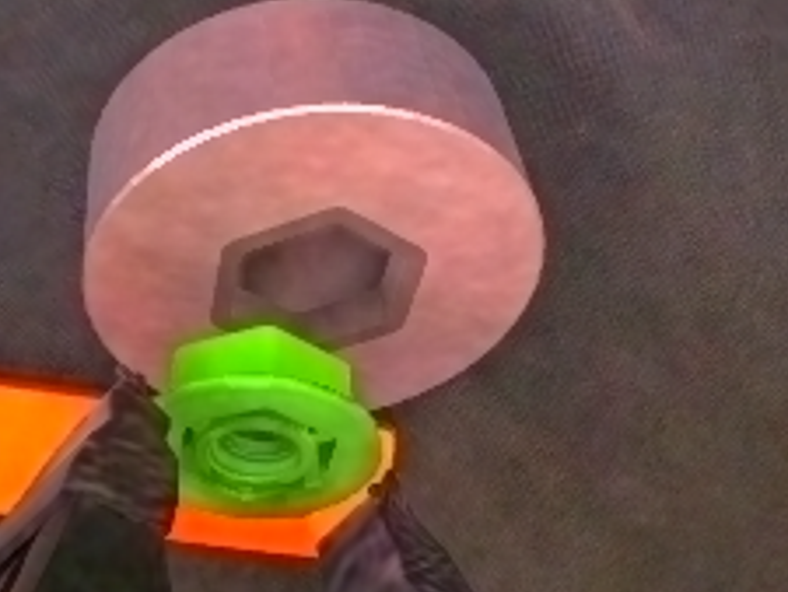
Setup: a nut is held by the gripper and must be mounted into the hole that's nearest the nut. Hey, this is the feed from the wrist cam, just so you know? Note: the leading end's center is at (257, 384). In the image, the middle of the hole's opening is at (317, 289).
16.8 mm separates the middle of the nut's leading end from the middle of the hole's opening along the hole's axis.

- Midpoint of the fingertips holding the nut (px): (252, 437)
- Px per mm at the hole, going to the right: 6.6
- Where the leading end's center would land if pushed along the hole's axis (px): (249, 295)
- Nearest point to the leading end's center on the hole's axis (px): (330, 378)
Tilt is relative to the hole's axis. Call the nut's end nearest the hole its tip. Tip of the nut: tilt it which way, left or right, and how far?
6° to the left
